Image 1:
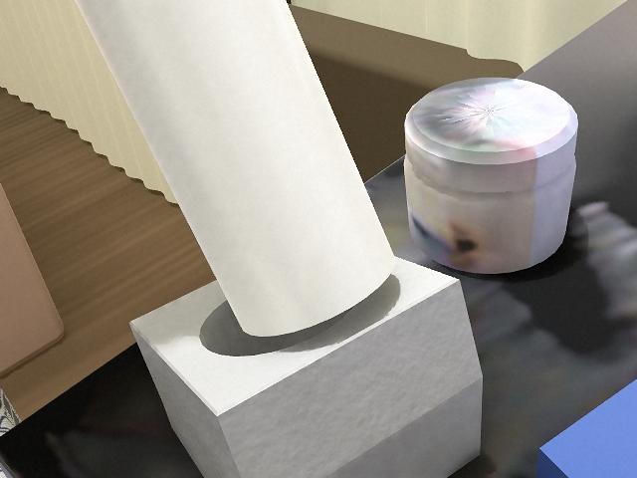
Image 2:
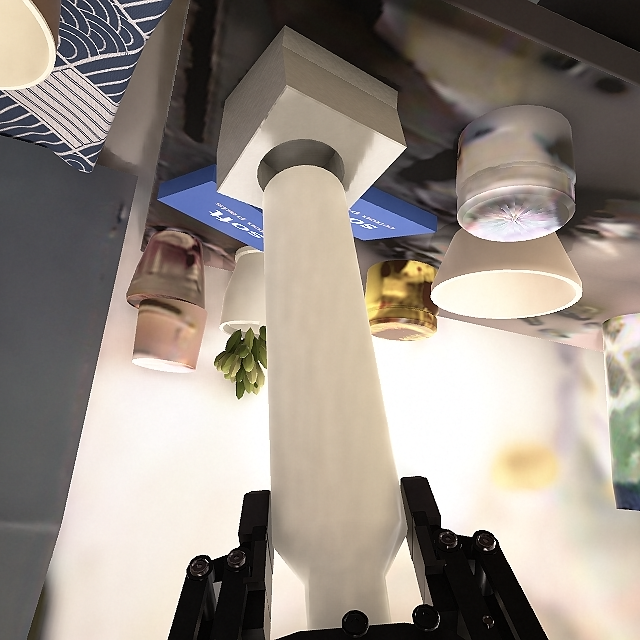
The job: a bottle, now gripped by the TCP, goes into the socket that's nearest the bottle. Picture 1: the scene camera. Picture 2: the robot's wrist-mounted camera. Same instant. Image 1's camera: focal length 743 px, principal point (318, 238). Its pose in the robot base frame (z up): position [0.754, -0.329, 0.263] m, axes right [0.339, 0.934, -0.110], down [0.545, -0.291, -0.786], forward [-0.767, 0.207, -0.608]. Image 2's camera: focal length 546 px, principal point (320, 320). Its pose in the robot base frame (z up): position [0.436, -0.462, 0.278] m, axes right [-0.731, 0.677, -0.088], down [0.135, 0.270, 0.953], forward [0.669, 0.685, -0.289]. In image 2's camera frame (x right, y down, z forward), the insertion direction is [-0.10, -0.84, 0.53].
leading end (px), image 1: (316, 288)
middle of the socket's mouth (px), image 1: (278, 309)
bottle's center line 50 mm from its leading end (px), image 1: (230, 103)
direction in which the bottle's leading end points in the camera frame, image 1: [0.40, 0.87, 0.29]
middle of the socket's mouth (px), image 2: (301, 174)
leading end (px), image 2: (304, 200)
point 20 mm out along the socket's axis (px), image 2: (304, 204)
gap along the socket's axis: 5.2 mm
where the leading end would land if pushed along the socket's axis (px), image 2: (303, 193)
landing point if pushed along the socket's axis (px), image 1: (322, 306)
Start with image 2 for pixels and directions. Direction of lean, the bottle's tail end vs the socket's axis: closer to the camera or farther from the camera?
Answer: closer
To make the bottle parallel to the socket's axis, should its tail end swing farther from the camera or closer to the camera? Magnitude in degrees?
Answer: farther, 8°
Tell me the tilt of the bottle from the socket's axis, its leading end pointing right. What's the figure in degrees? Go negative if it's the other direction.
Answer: 0
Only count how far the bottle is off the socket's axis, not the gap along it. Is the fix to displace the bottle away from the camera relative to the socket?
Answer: No
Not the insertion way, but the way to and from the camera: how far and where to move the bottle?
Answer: 12.7 mm closer to the camera
